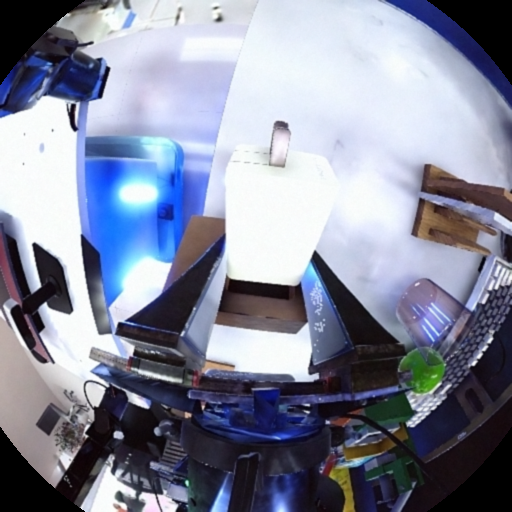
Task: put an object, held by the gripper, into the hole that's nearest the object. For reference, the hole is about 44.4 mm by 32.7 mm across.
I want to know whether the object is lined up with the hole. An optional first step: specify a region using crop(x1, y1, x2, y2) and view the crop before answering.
crop(60, 50, 360, 350)
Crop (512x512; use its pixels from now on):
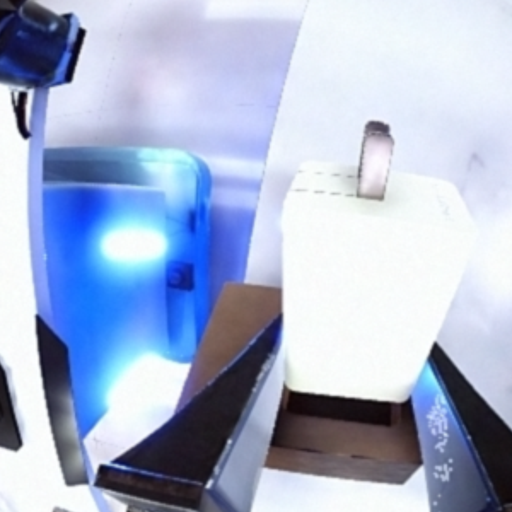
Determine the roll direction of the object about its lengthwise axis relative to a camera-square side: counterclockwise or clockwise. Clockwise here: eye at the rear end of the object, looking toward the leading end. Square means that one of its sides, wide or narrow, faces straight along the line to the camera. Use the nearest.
Counterclockwise
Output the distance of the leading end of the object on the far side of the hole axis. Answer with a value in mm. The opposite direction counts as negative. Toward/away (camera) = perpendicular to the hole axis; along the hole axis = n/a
2
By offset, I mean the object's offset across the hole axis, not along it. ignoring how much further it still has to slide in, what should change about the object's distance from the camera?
make it closer
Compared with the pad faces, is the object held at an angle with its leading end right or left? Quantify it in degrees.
0.3° left
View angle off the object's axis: 39.9°
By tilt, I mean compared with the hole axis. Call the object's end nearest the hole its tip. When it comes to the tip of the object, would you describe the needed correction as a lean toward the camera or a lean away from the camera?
Away
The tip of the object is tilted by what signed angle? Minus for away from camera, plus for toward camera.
+4.5°
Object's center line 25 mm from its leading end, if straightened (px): (359, 314)
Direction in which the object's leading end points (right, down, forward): [-0.09, 0.65, 0.75]
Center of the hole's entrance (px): (344, 382)
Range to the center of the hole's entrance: 14.0 cm
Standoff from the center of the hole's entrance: 12 mm
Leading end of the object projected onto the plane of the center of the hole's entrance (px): (345, 377)
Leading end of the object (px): (349, 360)
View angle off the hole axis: 31.9°
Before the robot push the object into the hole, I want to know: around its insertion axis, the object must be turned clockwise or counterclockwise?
Clockwise
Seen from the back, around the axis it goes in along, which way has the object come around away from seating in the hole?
Counterclockwise
